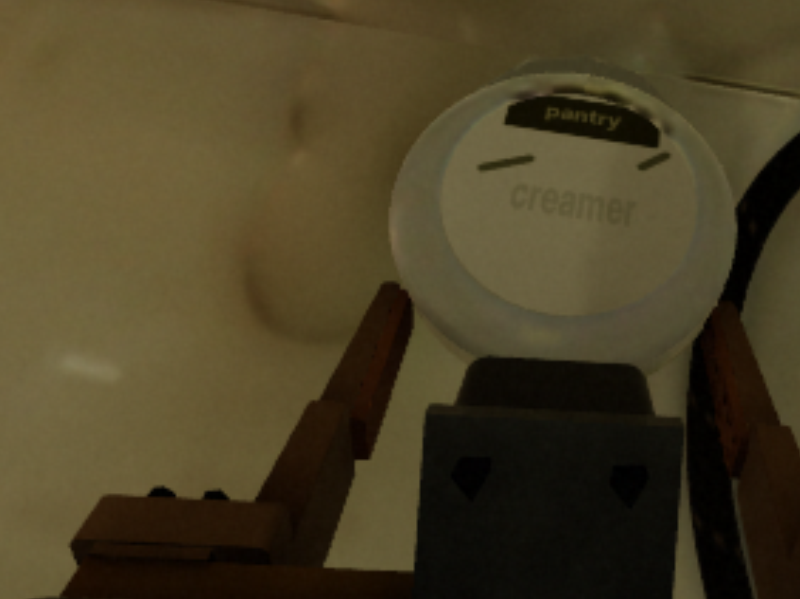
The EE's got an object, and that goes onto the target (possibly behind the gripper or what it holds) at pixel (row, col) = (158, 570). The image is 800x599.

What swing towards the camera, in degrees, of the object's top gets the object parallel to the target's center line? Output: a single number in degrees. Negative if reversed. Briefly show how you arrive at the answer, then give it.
If it were straight, the object would be seen about 18° from end-on
It's seen about 29° from end-on
Its top leans 29 - 18 = 11° away from the camera, so its lower end points towards the camera
=> 11

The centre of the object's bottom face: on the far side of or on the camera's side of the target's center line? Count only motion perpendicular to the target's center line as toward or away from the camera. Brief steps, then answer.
Lower end at (566, 224), target at (570, 158)
Gap along the axis ≈ 18.6 mm
Pushed straight on, it lands at (564, 244)
Its miss has a component of 86.2 px towards the camera
Scale that way ≈ 3.05 px/mm
Offset = 86.2 / 3.05 = 28.3 mm
=> camera's side
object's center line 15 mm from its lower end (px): (568, 196)
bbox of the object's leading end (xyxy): [400, 102, 725, 397]
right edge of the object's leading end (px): (726, 238)
